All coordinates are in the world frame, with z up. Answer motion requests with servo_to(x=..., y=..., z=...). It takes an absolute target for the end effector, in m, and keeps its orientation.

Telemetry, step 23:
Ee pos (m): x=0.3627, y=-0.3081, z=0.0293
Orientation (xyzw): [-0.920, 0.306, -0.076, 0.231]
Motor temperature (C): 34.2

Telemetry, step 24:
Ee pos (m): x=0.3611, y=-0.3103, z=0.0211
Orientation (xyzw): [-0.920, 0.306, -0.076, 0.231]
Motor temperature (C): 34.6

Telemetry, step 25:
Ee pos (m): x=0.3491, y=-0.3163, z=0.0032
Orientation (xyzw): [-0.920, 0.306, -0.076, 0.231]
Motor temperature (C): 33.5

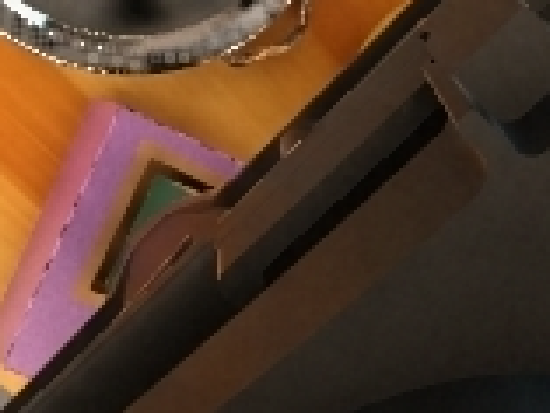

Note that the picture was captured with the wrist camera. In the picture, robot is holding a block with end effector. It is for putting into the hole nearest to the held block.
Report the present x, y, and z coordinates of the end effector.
x=0.3491, y=-0.3163, z=0.0032
